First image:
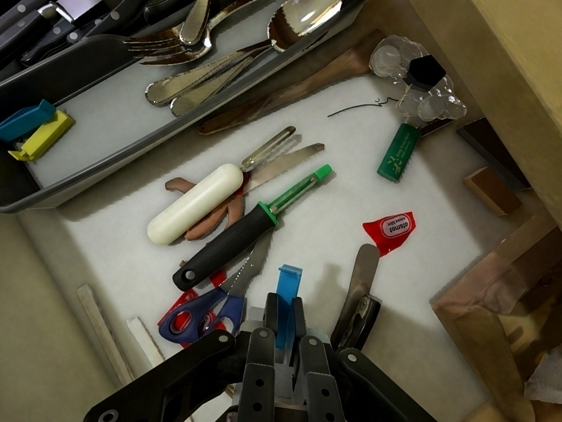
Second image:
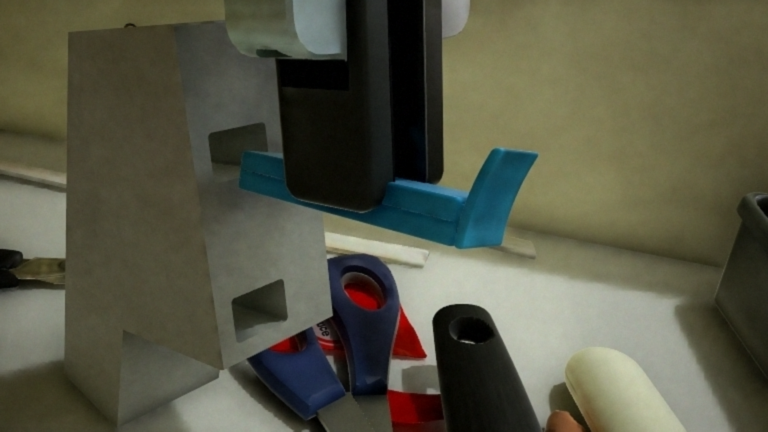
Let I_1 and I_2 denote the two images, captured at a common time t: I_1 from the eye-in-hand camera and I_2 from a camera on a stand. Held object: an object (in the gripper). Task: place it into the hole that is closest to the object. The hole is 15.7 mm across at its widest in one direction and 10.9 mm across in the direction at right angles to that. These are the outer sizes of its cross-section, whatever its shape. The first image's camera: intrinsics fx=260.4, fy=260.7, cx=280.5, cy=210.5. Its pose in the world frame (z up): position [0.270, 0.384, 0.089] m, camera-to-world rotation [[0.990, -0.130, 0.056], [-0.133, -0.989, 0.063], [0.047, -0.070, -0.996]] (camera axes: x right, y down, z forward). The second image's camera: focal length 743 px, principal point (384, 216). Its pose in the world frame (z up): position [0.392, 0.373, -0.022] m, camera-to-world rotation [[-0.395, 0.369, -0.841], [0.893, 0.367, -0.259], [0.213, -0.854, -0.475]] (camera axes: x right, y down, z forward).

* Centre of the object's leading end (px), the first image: (276, 344)
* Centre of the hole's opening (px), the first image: (274, 355)
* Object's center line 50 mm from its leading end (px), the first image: (290, 278)
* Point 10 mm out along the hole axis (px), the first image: (277, 344)
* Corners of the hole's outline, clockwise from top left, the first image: (264, 347), (286, 351), (286, 364), (262, 361)
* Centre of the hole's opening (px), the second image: (240, 152)
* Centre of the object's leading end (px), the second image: (262, 170)
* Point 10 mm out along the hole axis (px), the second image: (270, 155)
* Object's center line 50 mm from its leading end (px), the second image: (454, 213)
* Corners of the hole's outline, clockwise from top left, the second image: (207, 133), (264, 121), (270, 169), (214, 184)
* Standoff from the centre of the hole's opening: 0.6 cm
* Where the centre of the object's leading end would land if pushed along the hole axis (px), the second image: (243, 168)
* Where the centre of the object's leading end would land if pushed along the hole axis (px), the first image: (274, 351)

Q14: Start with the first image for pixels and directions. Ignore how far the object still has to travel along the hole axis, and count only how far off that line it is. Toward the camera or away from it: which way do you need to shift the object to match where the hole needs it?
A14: Toward

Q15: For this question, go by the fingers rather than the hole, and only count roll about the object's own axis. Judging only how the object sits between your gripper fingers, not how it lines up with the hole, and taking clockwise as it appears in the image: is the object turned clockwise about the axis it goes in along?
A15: Yes

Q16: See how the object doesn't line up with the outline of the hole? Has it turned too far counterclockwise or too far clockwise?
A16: clockwise

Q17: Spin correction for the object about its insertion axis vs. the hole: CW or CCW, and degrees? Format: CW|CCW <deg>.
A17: CCW 14

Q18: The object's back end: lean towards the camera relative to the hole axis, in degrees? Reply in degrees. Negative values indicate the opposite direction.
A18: -4

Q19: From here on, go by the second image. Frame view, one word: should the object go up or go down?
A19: up
